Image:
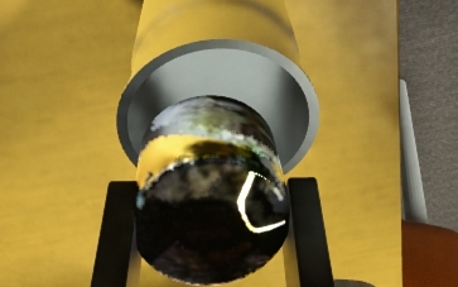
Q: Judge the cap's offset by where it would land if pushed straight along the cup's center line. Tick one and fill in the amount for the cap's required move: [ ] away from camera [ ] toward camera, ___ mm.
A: Toward camera, 4.4 mm
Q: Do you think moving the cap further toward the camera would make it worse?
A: No
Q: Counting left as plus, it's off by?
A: 3.5 mm
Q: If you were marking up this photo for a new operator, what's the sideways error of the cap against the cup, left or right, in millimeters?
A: Left, 3.5 mm
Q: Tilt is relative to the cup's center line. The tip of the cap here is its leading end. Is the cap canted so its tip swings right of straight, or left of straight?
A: Left
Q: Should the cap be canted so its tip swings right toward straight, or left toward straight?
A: Right
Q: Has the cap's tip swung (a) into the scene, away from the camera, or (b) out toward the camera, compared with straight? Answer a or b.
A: a
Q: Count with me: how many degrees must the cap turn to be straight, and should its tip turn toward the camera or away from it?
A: 9 degrees, toward the camera.
